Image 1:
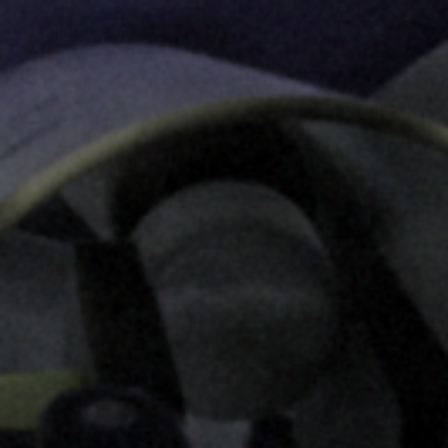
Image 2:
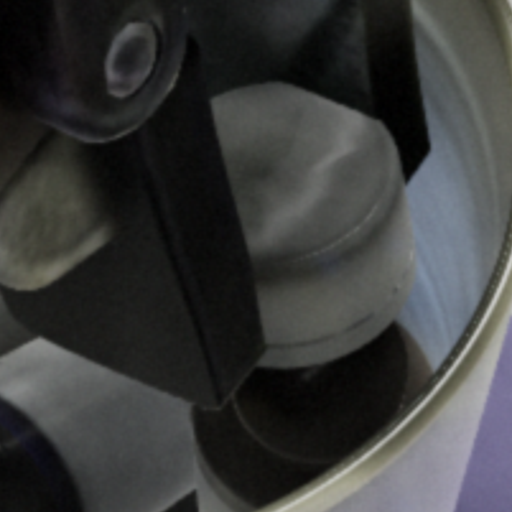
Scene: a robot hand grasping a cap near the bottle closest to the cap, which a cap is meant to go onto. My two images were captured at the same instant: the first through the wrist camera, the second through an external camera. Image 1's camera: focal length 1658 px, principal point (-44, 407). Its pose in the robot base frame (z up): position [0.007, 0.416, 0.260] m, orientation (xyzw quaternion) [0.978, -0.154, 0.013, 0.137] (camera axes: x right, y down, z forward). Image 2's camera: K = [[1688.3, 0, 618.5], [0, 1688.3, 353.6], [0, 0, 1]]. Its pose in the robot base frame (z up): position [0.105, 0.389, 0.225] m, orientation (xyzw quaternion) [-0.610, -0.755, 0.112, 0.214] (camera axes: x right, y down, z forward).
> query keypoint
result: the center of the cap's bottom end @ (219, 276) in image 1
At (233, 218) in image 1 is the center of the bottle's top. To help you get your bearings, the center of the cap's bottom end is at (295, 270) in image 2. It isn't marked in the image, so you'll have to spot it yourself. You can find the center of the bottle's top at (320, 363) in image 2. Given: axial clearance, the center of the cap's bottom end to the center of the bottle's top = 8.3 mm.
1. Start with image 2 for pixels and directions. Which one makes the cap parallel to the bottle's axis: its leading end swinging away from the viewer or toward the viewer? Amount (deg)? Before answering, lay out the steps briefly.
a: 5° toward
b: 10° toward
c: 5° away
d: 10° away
If it were straight, the cap would be seen about 28° from end-on
It's seen about 38° from end-on
Its tail end leans 38 - 28 = 10° away from the viewer, so its leading end points toward the viewer
Answer: d
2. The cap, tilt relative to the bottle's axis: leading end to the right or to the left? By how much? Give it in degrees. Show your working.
Leading end at (295, 270)
10 mm back along its center line: (278, 198)
If it were straight, that would be at (297, 213)
The difference has a component of 20.5 px to the left
At about 12.21 px/mm, that's 20.5 / 12.21 = 1.7 mm
Its tail end leans asin(1.7 / 10) = 10° that way, so its leading end points to the right
Answer: Right, 10°
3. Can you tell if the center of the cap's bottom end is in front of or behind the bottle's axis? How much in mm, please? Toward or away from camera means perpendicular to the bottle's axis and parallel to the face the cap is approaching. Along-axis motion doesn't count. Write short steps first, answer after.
Image 2: leading end at (295, 270), bottle at (320, 363)
Image 1: leading end at (219, 276), bottle at (233, 218)
Let g be the gap along the axis, d the offset away from image 2's camera, and s the offset to the right in image 2
s ≈ -2.6 mm
In image 2 it looks 8.1 mm out along the axis: 0.43 g + 0.9 d + 0.02 s = 8.1
In image 1 it looks 2.3 mm out along the axis: 0.27 g - 0.44 d - 0.85 s = 2.3
Solving: g = 8.5 mm, d = 5.0 mm
Answer: Behind, 5.0 mm
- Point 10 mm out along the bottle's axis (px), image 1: (255, 233)
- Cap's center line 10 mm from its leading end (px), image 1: (235, 316)
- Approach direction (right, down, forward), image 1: [-0.07, -0.26, 0.96]
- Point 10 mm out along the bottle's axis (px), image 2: (323, 314)
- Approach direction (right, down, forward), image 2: [-0.19, 0.43, 0.88]
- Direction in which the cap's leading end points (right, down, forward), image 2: [-0.01, 0.57, 0.82]
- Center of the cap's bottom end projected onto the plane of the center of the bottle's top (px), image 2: (294, 312)
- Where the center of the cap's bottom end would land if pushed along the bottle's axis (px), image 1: (203, 261)
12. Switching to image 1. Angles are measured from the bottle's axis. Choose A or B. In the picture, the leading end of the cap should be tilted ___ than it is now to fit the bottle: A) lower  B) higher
A
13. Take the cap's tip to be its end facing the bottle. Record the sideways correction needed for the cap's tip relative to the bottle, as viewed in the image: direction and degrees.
Left, 3°
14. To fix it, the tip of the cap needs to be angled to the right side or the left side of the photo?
It needs to be angled to the left side.
